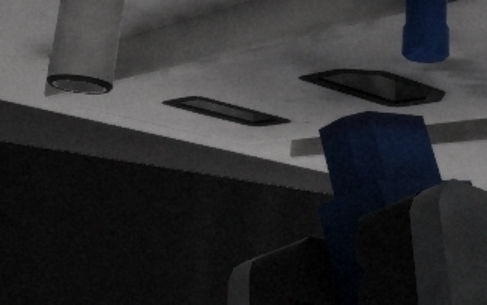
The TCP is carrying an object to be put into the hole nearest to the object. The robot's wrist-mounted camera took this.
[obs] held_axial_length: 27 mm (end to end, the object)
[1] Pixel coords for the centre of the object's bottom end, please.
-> (376, 122)
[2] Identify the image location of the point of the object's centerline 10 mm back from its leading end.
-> (394, 187)
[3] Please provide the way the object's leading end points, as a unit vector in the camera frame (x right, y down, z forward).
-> [-0.20, -0.89, 0.42]
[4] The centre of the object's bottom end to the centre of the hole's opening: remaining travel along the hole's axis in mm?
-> 5.3 mm
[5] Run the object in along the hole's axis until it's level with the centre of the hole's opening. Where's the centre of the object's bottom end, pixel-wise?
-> (378, 88)
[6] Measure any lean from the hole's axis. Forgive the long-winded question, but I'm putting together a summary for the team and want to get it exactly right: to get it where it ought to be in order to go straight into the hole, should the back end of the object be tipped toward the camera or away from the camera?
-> Away
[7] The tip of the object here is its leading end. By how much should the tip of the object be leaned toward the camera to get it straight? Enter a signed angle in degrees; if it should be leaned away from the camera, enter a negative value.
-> 4°
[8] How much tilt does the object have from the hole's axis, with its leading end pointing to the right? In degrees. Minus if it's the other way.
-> -17
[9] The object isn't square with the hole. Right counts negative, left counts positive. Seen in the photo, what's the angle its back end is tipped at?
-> -17°
